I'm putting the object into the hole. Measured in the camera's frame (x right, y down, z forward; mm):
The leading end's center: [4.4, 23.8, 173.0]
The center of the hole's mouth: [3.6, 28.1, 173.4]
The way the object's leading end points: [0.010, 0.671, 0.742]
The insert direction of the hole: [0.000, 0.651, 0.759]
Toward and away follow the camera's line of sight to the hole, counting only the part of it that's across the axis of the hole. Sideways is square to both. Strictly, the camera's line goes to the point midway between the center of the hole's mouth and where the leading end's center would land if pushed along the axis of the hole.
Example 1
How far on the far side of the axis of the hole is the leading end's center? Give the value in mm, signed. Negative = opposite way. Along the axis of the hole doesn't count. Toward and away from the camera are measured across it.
3.1

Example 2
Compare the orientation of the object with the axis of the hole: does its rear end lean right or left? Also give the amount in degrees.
Left, 1°

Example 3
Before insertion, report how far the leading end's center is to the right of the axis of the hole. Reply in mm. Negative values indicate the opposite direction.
0.6

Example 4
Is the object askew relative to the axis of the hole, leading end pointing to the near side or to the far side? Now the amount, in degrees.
Near side, 1°
